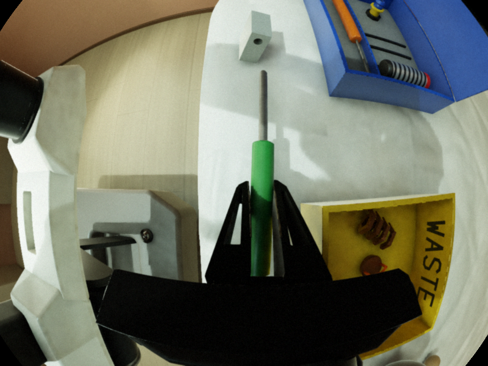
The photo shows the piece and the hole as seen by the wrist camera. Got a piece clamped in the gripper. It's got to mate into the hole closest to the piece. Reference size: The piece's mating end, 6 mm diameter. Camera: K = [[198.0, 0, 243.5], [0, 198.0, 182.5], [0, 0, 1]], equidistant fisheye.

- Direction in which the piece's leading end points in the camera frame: [0.04, -0.99, 0.13]
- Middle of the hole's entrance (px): [258, 41]
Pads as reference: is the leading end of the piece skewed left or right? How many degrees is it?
Right, 0.1°
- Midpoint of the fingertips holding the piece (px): [261, 187]
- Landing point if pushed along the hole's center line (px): [262, 41]
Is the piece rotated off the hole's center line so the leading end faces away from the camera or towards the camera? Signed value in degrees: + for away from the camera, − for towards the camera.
3.2
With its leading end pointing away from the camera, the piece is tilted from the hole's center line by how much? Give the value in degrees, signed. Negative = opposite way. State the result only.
3.2
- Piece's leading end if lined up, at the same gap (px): [259, 71]
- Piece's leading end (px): [263, 71]
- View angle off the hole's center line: 45.0°
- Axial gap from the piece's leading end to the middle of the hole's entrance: 34.3 mm
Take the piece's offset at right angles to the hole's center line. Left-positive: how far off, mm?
-3.3 mm
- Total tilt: 3.5°
